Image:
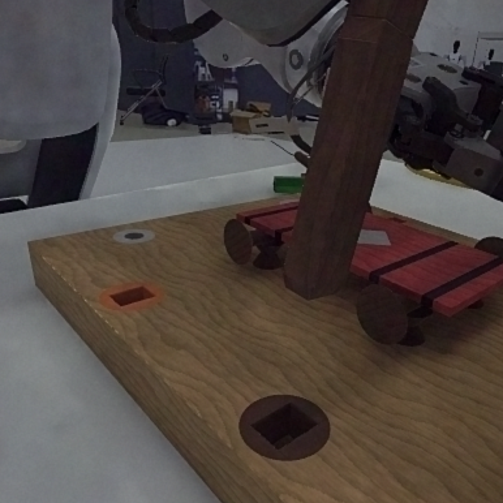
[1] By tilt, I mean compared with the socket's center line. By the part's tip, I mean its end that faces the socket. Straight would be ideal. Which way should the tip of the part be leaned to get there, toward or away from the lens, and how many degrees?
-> Away from the lens, 4°
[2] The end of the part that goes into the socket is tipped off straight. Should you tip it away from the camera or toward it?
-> away
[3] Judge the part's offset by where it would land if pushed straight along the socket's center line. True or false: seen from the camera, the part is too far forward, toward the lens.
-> False
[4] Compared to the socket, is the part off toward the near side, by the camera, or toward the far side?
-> Toward the far side, 4.9 mm.
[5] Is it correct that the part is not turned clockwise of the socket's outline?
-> Yes
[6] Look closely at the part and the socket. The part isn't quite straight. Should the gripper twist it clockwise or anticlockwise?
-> clockwise
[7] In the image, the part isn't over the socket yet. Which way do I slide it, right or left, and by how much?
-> Left, 4.5 mm
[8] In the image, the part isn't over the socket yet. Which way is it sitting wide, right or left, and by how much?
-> Right, 4.5 mm
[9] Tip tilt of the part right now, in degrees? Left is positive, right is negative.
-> +9°
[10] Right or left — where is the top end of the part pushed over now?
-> It is pushed over to the right.
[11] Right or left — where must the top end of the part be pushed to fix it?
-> It must be pushed to the left.
